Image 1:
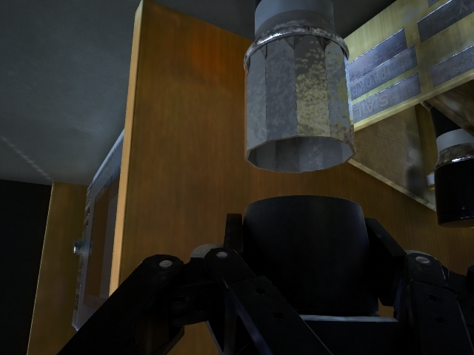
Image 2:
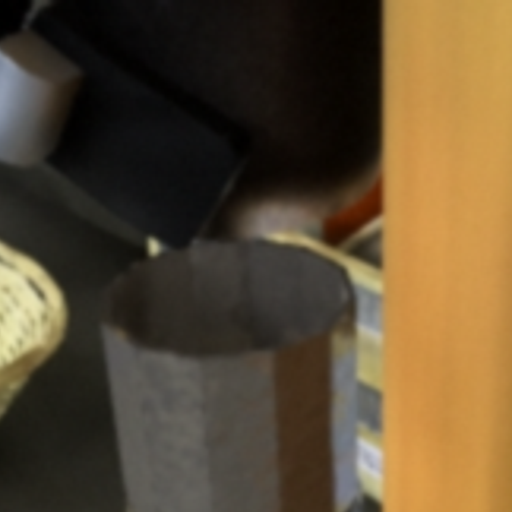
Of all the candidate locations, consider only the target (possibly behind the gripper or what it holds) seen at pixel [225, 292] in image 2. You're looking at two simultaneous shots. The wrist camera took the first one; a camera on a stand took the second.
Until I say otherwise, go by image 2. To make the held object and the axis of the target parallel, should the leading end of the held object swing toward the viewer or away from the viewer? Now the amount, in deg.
Toward, 1°

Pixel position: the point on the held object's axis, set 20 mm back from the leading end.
[231, 72]

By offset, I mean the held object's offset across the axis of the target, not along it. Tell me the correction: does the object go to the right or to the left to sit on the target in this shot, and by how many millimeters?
To the left, 4.3 millimeters

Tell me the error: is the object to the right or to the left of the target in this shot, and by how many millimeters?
To the right, 4.3 millimeters

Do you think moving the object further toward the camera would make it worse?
Yes

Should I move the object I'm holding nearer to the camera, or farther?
I should move it farther.

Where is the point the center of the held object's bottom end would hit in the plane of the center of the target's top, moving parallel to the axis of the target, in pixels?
[248, 293]

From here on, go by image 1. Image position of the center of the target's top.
[299, 157]

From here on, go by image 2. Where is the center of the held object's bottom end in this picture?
[240, 180]

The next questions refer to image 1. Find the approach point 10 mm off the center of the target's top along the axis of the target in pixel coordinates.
[300, 178]

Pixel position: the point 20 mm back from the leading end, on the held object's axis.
[303, 254]

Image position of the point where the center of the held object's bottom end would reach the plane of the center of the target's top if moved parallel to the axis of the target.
[299, 160]

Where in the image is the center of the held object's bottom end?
[301, 208]

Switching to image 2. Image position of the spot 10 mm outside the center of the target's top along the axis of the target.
[222, 245]

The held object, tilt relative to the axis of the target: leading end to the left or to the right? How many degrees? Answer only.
Right, 1°
